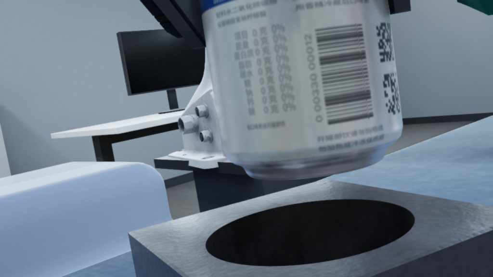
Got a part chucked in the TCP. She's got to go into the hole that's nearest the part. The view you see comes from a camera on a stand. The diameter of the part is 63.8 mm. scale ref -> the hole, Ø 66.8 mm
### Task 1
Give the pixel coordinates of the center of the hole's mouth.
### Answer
(307, 227)

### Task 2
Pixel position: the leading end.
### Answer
(314, 165)

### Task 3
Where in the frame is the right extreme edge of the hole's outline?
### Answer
(412, 213)

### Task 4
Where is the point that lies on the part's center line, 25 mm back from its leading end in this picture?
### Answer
(305, 96)

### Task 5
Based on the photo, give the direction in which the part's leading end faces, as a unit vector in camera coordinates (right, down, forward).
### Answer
[0.15, 0.98, 0.10]

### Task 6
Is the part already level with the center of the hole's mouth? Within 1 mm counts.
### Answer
No

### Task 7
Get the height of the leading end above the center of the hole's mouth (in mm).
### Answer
16.0

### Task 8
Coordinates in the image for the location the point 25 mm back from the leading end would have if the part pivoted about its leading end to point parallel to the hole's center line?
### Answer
(304, 96)

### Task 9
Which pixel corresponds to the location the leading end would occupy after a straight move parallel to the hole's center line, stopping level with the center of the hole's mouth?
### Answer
(321, 208)

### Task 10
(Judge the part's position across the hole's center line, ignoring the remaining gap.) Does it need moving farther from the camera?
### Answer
No.

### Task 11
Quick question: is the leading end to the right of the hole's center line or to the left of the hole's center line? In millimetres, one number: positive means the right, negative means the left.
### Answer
+5.5

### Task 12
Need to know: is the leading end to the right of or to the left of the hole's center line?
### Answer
Right

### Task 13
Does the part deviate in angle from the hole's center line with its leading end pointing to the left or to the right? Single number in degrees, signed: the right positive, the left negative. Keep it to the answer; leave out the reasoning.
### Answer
-1

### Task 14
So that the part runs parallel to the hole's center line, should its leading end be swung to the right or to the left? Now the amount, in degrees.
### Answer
1° right
